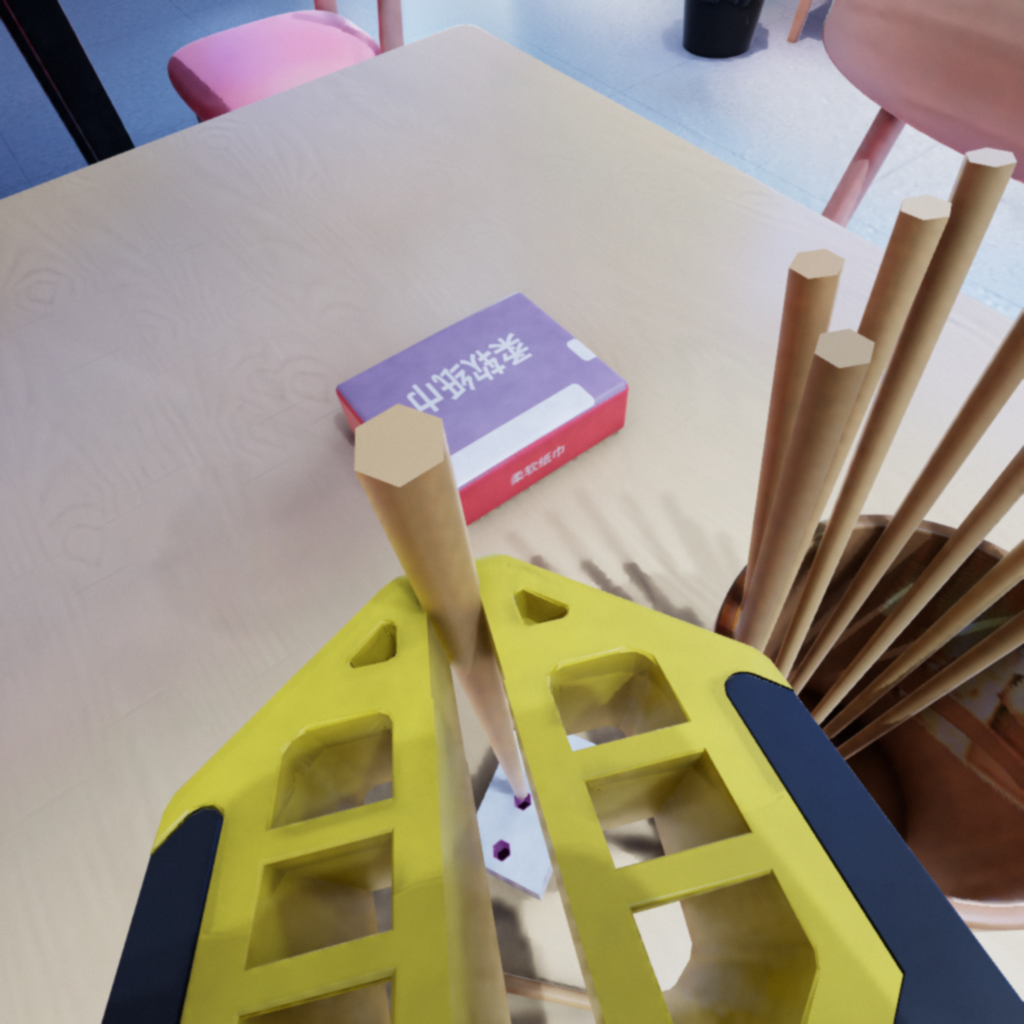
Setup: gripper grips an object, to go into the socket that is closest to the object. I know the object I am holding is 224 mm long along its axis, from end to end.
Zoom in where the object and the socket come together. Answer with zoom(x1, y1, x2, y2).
zoom(470, 740, 570, 840)
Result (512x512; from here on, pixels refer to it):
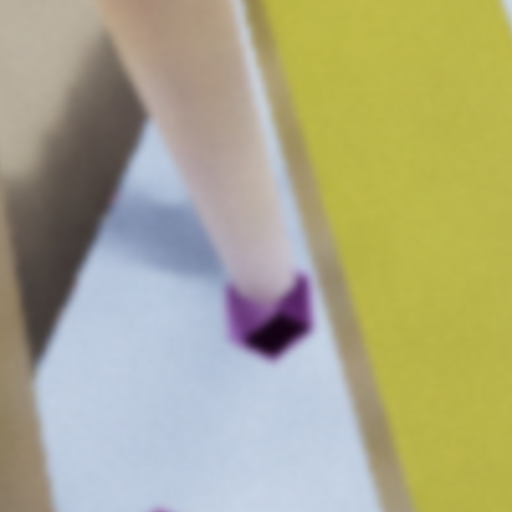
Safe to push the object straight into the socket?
Not yet. Swing the object's back end 4° toward the top of the picture, pivoting on its bottom. Shift the object 2.1 mm toward the bottom of the picture. Then slide it straight in.
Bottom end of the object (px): (264, 270)
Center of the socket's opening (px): (269, 308)
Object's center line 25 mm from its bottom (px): (248, 225)
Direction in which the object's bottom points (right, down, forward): [0.05, 0.48, 0.87]
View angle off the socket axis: 11°
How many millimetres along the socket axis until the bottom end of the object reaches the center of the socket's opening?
Can't tell exactly from nearly end-on: roughly 0 to 6 mm. A look from the side would help.
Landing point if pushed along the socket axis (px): (266, 277)
